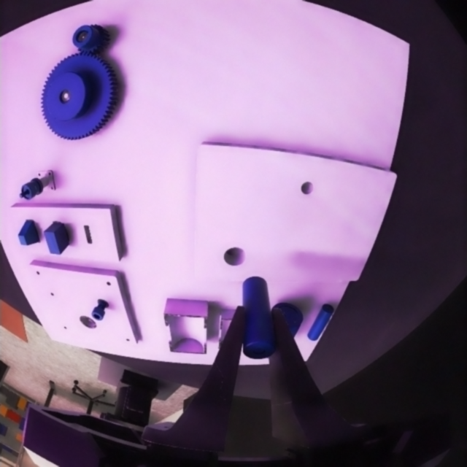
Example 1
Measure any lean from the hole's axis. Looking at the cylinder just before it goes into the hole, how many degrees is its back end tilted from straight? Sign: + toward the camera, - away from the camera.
+2°
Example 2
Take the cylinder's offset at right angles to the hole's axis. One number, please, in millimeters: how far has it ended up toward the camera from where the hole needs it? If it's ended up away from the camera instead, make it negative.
+3 mm
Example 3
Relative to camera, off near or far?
Near
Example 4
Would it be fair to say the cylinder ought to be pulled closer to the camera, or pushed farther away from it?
pushed
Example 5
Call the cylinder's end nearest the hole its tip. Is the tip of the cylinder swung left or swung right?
It's swung right.
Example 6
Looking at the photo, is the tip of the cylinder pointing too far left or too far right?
It's pointing too far right.
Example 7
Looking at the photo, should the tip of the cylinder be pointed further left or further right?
It should be pointed further left.
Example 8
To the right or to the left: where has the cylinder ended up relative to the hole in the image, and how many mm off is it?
To the right, 11 mm
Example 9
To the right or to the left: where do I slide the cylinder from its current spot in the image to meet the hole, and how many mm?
To the left, 11 mm
